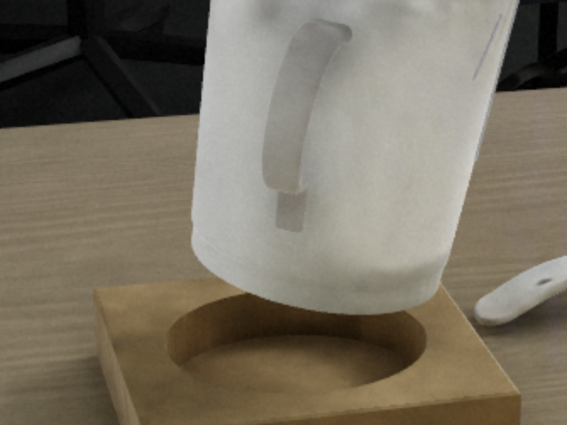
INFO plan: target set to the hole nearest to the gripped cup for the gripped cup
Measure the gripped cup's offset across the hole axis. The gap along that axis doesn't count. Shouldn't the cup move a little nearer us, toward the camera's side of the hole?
Yes

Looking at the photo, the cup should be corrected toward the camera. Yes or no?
Yes

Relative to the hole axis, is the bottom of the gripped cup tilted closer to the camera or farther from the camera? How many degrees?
1 deg farther

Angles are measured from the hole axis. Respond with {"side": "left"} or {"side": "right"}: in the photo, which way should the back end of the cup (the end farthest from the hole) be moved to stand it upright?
{"side": "left"}

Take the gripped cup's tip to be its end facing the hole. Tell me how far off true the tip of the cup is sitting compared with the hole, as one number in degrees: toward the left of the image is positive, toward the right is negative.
10°

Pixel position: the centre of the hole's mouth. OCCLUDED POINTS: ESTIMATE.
[296, 338]

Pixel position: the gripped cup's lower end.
[316, 260]

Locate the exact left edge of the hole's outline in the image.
[164, 341]

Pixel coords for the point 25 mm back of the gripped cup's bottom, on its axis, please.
[332, 170]

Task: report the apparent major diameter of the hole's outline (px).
262

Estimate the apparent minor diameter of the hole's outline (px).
104

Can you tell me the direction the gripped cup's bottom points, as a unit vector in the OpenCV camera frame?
[-0.19, 0.88, 0.43]

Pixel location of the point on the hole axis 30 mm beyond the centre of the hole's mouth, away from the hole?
[293, 230]

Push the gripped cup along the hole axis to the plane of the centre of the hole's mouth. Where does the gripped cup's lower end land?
[317, 329]

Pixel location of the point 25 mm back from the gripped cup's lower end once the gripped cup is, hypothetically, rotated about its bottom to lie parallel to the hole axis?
[314, 168]

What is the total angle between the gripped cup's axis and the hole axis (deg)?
10

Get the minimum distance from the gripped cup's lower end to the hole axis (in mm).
7.8
